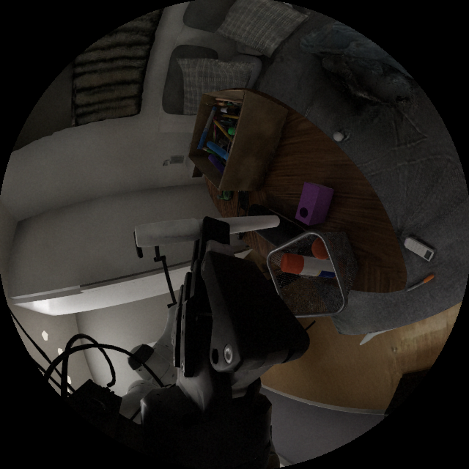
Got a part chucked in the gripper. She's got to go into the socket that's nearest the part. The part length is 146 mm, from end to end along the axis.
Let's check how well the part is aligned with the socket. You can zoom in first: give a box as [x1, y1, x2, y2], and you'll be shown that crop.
[220, 170, 320, 270]
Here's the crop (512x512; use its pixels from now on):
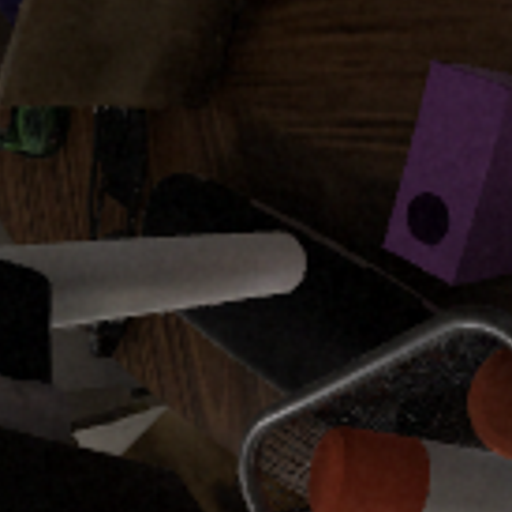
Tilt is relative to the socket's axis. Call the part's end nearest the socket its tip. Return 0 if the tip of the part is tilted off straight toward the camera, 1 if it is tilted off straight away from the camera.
1
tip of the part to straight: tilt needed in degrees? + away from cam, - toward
-5°
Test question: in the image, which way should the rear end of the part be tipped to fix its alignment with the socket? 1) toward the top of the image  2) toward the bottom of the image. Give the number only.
2
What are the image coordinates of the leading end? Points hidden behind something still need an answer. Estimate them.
(283,261)
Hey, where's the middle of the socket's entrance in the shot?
(427,219)
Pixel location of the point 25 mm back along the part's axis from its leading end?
(210,269)
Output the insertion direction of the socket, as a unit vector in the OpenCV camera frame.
[0.83, -0.15, 0.53]
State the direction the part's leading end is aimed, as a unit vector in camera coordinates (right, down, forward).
[0.78, -0.12, 0.61]
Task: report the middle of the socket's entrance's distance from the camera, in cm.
24.6 cm
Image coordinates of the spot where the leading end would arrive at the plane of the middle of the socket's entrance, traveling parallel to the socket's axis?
(436,240)
